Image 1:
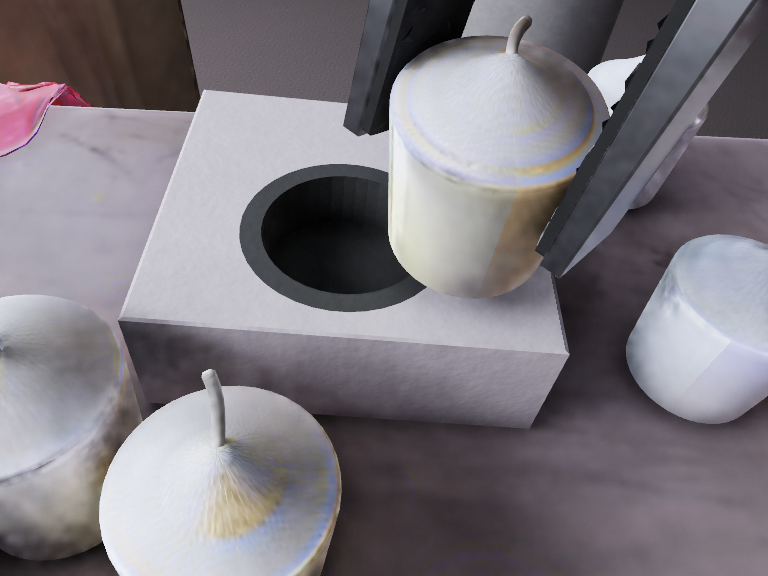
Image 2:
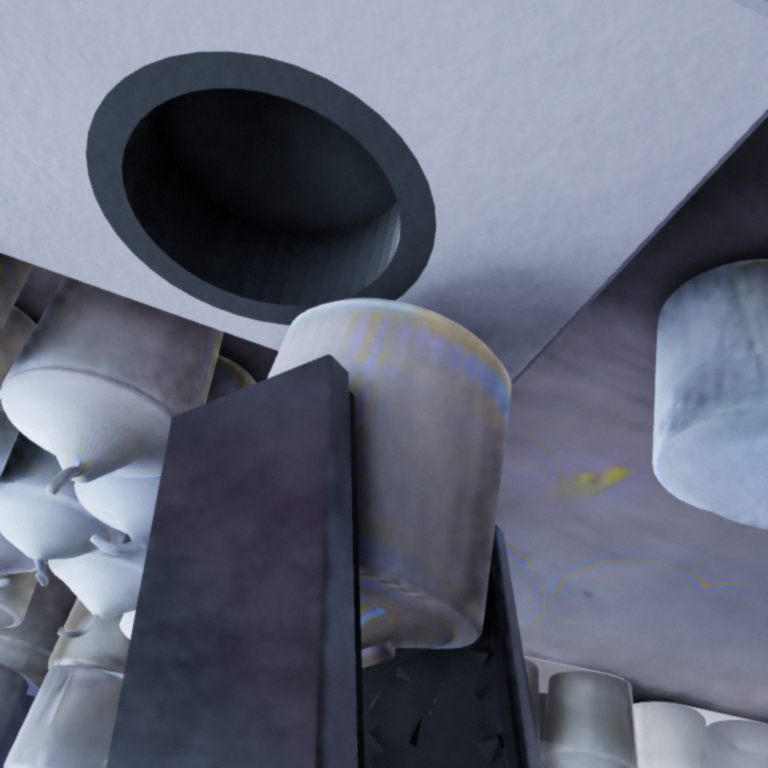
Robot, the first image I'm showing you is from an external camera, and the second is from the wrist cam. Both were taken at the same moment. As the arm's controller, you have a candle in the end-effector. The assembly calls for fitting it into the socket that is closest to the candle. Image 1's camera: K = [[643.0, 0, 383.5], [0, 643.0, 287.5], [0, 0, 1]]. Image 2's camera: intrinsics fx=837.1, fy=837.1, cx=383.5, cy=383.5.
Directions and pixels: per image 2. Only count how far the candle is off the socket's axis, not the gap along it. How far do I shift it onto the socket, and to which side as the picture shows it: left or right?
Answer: 24.9 mm to the left
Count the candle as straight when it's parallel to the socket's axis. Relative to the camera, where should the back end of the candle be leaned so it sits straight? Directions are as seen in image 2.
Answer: Toward the camera
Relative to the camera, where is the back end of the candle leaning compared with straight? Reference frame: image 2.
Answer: Away from the camera
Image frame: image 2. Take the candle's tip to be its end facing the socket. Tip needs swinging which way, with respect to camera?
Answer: Away from the camera.
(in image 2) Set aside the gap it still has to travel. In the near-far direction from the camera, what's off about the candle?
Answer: It's too far from the camera.
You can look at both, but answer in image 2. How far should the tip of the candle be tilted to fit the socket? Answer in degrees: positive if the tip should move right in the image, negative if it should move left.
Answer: -4°
